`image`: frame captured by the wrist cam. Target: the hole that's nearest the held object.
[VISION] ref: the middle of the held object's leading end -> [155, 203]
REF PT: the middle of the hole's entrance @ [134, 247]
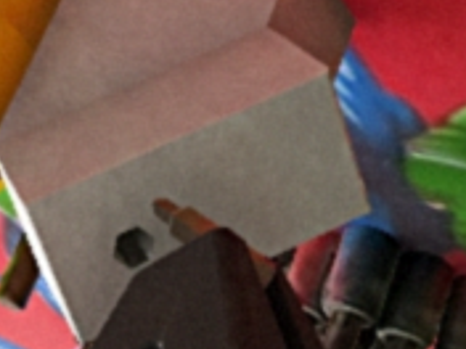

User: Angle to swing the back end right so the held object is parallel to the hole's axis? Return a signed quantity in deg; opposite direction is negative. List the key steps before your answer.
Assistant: Leading end at [155, 203]
10 mm back along its center line: [190, 227]
If it were straight, that would be at [181, 235]
The difference has a component of 9.0 px right
At about 8.39 px/mm, that's 9.0 / 8.39 = 1.1 mm
Its back end leans asin(1.1 / 10) = 6° that way, so its leading end points left
Answer: -6
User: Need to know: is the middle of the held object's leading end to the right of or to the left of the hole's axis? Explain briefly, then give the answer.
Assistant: Leading end at [155, 203], hole at [134, 247]
Gap along the axis ≈ 4.7 mm
Pushed straight in, it lands at [144, 189]
Its miss has a component of 10.5 px right
Scale that way ≈ 7.77 px/mm
Offset = 10.5 / 7.77 = 1.4 mm
Answer: Right
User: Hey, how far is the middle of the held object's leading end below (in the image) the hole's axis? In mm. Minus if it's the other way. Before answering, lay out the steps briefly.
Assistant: Leading end at [155, 203], hole at [134, 247]
Gap along the axis ≈ 4.7 mm
Pushed straight in, it lands at [144, 189]
Its miss has a component of 57.4 px toward the top of the picture
Scale that way ≈ 7.42 px/mm
Offset = 57.4 / 7.42 = 7.7 mm
Answer: -7.7
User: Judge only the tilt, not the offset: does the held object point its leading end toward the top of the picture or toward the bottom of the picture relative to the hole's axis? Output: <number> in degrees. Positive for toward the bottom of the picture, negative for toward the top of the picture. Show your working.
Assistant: Leading end at [155, 203]
10 mm back along its center line: [190, 227]
If it were straight, that would be at [181, 235]
The difference has a component of 6.2 px toward the top of the picture
At about 8.06 px/mm, that's 6.2 / 8.06 = 0.8 mm
Its back end leans asin(0.8 / 10) = 5° that way, so its leading end points toward the bottom of the picture
Answer: +5
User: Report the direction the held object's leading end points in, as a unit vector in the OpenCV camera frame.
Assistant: [-0.39, -0.21, 0.90]
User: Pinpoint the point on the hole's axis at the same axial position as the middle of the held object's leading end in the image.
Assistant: [144, 263]
